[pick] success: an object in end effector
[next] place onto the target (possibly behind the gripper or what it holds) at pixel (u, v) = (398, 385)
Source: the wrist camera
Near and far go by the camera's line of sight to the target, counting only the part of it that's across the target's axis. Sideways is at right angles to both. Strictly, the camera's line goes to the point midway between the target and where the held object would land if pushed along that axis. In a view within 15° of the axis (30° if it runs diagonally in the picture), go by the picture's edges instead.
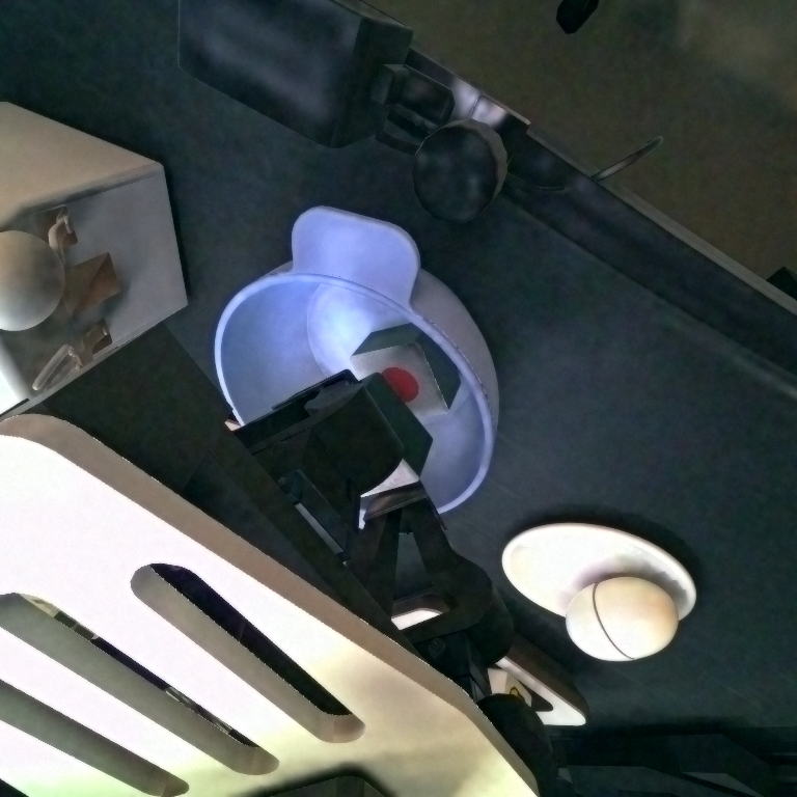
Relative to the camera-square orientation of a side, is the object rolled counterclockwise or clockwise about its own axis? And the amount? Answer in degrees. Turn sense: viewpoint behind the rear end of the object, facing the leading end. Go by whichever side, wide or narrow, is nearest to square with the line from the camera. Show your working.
Across its leading end, its midline runs from (346, 386) to (401, 451)
Square to the camera, that would run from (334, 398) to (415, 441)
So it's rolled about 30° clockwise
Answer: 30 degrees clockwise
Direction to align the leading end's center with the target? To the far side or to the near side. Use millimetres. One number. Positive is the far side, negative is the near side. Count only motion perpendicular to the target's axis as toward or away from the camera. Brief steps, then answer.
Leading end at (375, 420), target at (398, 385)
Gap along the axis ≈ 20.3 mm
Pushed straight on, it lands at (393, 391)
Its miss has a component of 7.0 px to the far side
Scale that way ≈ 1.65 px/mm
Offset = 7.0 / 1.65 = 4.2 mm
Answer: -4.2
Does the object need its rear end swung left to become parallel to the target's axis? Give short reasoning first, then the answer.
Leading end at (375, 420)
10 mm back along its center line: (366, 436)
If it were straight, that would be at (364, 436)
The difference has a component of 1.3 px right
At about 2.56 px/mm, that's 1.3 / 2.56 = 0.5 mm
Its rear end leans asin(0.5 / 10) = 3° that way, so its leading end points left
Answer: yes
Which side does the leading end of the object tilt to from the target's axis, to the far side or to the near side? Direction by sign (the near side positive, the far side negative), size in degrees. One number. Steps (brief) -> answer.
If it were straight, the object would be seen about 49° from end-on
It's seen about 46° from end-on
Its rear end leans 49 - 46 = 3° to the near side, so its leading end points to the far side
Answer: -3
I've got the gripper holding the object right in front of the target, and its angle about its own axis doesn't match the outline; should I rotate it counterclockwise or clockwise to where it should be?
Rotate it 13° clockwise.
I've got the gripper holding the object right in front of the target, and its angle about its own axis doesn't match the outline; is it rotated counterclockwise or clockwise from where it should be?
It's rotated 13° counterclockwise from where it should be.
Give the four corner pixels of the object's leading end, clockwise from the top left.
(316, 401), (379, 369), (435, 440), (371, 462)
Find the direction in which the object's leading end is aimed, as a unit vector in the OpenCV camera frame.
[0.30, -0.60, 0.75]
